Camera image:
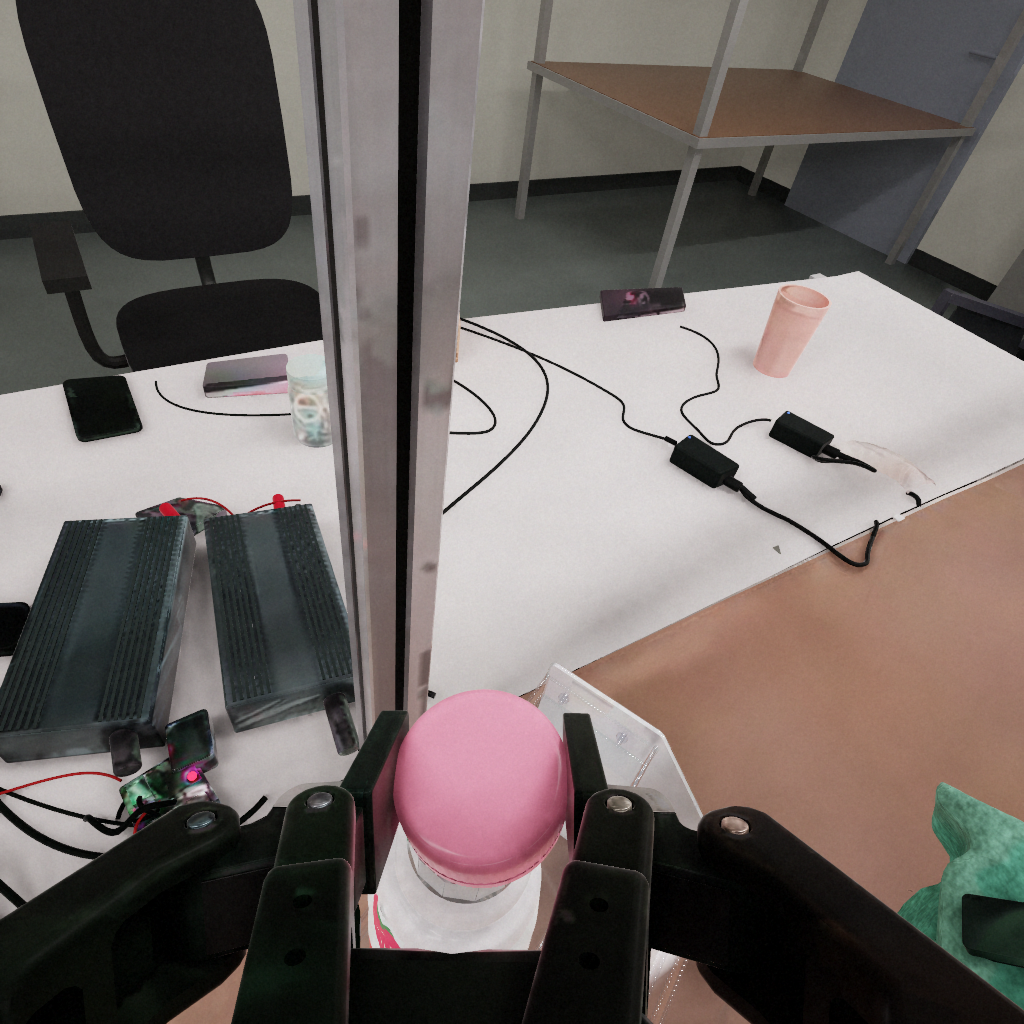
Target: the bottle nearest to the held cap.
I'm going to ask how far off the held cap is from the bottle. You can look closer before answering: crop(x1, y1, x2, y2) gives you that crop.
crop(320, 694, 650, 1024)
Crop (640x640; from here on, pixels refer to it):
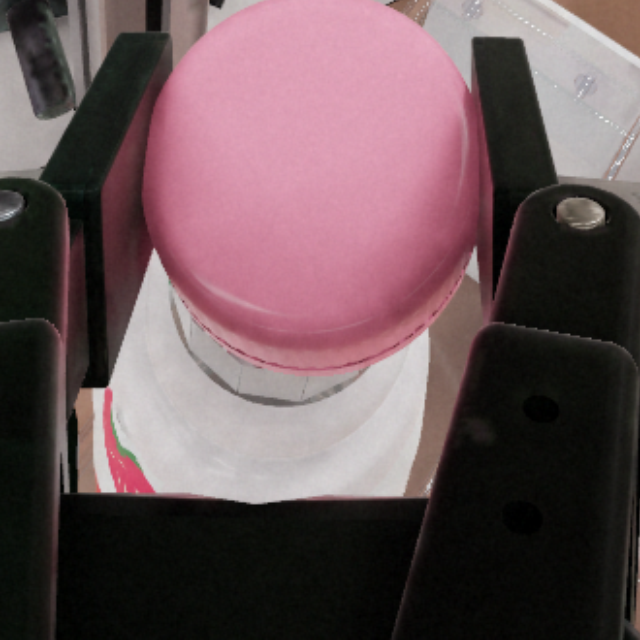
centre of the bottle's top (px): (293, 240)
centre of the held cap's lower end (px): (318, 190)
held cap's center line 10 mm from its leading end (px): (314, 165)
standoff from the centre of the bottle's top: 29.2 mm
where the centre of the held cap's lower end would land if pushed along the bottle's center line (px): (299, 271)
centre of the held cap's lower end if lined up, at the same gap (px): (312, 156)
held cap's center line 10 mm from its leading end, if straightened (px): (326, 157)

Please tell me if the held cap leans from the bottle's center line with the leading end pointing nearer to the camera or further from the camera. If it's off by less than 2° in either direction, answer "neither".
further

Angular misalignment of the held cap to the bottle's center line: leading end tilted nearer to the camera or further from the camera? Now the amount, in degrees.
7° further

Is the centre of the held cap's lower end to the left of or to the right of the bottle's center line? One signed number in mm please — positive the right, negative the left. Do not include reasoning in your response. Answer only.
1.8

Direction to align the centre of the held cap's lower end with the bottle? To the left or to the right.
left

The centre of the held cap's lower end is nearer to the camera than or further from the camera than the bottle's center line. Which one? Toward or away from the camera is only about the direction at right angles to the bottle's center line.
nearer

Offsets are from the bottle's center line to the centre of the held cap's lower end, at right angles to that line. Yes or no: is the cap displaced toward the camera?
Yes
